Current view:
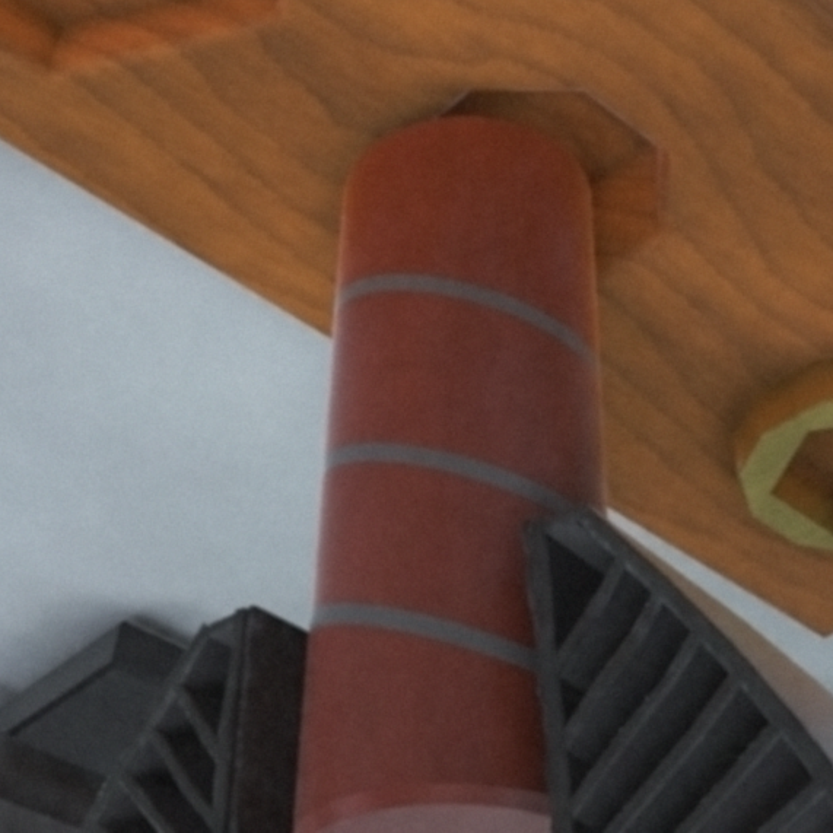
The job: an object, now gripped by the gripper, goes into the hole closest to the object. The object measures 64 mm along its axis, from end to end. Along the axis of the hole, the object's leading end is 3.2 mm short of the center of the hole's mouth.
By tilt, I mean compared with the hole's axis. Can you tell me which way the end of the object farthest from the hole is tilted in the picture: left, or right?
Right
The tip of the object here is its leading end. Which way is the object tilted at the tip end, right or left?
Left
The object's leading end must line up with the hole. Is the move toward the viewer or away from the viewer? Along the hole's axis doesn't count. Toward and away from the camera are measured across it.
away
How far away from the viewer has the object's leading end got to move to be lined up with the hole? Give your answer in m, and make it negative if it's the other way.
0.002
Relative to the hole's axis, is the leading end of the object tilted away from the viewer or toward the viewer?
toward
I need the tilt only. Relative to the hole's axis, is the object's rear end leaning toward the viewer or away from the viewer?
away
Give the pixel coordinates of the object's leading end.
(466, 195)
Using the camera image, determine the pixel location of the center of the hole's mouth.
(530, 195)
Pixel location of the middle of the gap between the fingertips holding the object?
(474, 624)
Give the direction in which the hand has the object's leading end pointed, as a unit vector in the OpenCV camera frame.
[0.03, -0.78, 0.63]
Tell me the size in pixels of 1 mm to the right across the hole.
10.0
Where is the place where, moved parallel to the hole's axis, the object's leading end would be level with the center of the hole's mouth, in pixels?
(469, 173)
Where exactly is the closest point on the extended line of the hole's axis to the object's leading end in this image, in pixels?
(529, 217)
